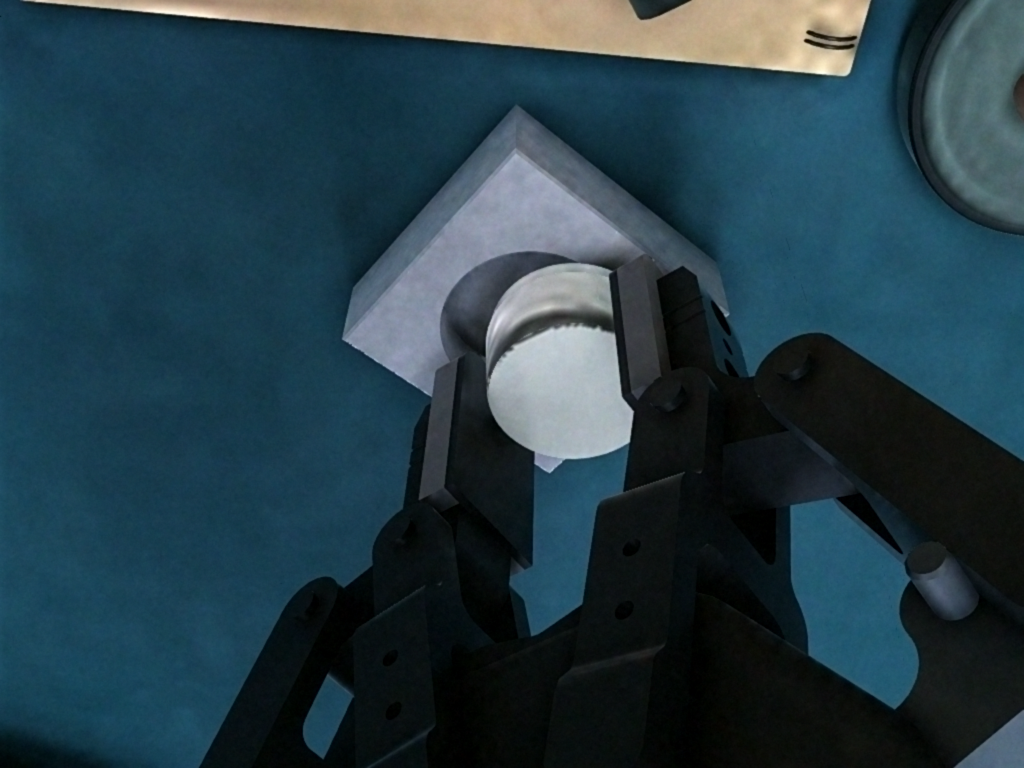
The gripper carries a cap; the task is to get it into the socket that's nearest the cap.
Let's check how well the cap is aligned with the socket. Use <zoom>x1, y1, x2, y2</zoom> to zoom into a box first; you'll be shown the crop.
<zoom>350, 130, 820, 600</zoom>
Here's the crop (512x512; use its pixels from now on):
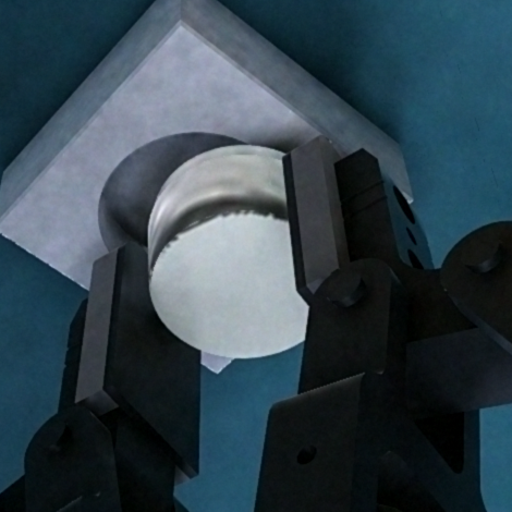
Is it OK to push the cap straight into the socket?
Not yet. Move the cap 8 mm left. Then push it straight in.
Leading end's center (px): [241, 220]
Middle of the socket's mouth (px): [196, 217]
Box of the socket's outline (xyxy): [98, 132, 294, 295]
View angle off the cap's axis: 35°
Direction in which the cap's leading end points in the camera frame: [0.02, -0.60, 0.80]
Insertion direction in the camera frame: [0.01, -0.60, 0.80]
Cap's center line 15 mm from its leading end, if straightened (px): [244, 273]
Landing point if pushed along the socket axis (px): [241, 216]
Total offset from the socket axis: 8 mm
